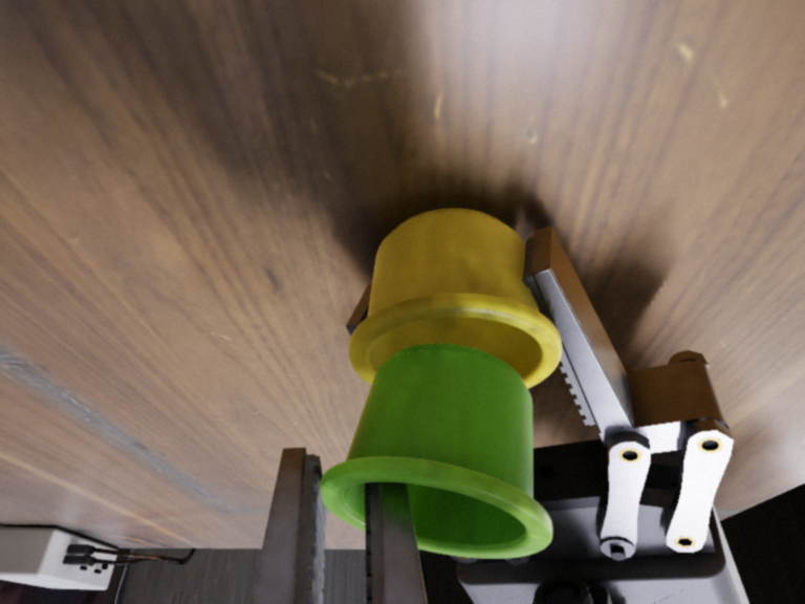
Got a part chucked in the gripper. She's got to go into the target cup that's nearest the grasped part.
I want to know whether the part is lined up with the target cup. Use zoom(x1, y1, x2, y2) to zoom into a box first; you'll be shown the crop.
zoom(220, 190, 610, 580)
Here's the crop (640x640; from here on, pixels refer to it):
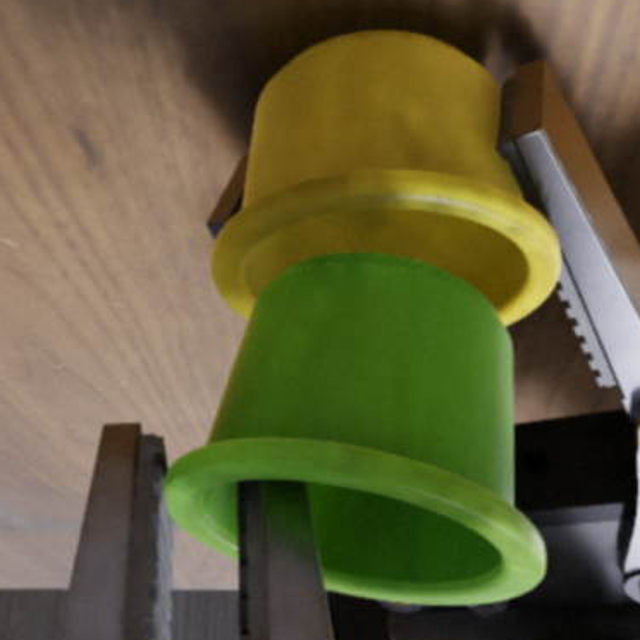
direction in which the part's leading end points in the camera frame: [0.20, -0.77, 0.61]
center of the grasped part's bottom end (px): (382, 319)
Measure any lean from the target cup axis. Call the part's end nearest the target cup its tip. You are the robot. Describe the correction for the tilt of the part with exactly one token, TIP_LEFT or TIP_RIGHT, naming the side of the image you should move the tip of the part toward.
TIP_LEFT
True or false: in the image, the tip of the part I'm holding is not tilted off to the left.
True
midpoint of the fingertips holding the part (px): (204, 487)
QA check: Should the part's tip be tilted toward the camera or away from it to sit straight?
The tip should be tilted 6° toward the camera.
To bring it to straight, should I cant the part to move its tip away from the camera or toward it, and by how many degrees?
Tip toward the camera, 6°
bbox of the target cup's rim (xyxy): [242, 210, 529, 340]
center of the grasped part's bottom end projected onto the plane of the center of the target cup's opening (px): (380, 283)
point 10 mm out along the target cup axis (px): (385, 343)
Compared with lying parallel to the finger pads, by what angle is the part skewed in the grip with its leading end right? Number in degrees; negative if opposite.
15
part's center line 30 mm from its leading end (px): (351, 512)
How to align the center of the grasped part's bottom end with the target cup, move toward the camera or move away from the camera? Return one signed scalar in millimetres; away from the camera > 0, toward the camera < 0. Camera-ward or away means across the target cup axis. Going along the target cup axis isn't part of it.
0.2
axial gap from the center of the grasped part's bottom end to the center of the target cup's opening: 6.1 mm
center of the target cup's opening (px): (383, 284)
